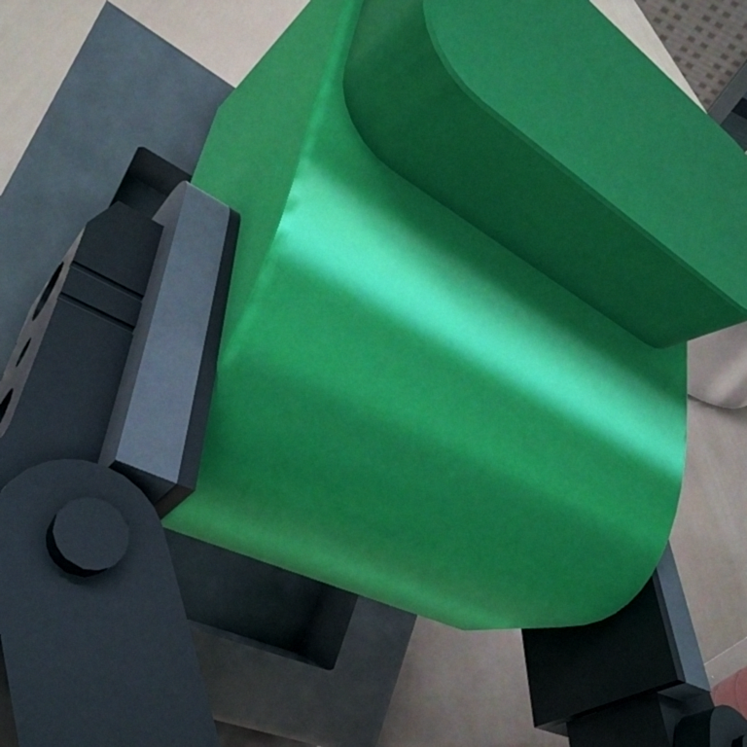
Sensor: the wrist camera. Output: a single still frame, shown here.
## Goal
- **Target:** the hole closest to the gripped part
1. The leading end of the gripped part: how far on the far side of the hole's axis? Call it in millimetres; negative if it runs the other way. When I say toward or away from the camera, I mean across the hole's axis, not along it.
11.0
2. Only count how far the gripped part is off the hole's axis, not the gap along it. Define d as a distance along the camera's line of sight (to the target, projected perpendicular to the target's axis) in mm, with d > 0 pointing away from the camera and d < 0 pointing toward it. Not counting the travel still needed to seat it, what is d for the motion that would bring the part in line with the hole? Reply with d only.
-11.0
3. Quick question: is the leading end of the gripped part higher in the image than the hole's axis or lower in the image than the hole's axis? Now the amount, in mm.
6.4 mm higher
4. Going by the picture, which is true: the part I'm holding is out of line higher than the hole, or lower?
higher
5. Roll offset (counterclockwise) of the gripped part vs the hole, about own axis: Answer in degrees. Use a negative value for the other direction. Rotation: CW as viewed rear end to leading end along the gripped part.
1
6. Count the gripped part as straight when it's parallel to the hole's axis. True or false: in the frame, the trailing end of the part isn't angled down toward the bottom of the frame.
True
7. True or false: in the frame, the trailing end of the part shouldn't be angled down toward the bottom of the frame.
False
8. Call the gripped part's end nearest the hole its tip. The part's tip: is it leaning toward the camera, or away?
toward
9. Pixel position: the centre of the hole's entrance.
(240, 420)
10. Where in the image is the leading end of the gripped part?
(342, 370)
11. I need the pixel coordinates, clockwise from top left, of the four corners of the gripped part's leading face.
(217, 106), (506, 293), (465, 632), (72, 496)
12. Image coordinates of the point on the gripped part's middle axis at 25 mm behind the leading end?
(453, 316)
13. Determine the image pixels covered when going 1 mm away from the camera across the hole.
5.9
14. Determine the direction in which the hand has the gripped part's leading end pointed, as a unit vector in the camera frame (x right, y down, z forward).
[-0.60, 0.27, 0.75]
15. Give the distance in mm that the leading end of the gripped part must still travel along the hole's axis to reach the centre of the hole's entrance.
14.4 mm
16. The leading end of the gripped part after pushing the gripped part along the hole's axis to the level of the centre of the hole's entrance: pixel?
(299, 376)
